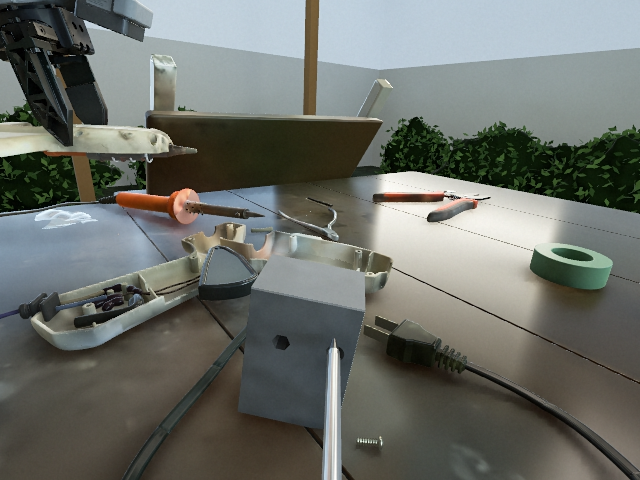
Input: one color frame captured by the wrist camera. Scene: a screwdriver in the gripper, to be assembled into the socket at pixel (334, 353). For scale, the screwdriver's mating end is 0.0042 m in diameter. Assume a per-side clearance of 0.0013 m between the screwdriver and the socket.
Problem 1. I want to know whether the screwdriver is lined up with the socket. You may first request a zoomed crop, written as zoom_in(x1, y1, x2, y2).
zoom_in(270, 270, 400, 400)
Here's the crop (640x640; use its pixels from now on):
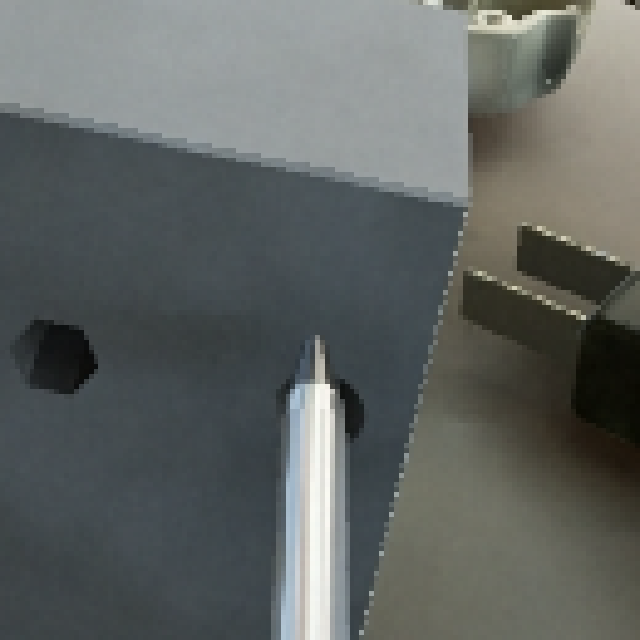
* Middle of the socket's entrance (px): (317, 413)
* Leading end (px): (314, 341)
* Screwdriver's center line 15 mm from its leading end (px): (312, 490)
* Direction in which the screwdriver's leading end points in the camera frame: [0.04, -0.36, 0.93]
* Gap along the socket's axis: 0.0025 m
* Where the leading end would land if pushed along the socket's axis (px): (316, 319)
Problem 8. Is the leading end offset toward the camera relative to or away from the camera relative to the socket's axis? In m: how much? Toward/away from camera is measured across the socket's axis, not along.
0.0080 m toward
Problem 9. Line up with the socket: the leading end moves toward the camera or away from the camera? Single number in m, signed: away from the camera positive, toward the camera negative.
0.0080
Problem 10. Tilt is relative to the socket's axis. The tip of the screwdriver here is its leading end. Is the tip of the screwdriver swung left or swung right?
It's swung left.
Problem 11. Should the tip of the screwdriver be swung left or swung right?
It should be swung right.
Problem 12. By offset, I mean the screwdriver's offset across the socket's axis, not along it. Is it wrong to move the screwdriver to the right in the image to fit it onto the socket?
No
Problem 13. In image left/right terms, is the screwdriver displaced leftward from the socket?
Yes
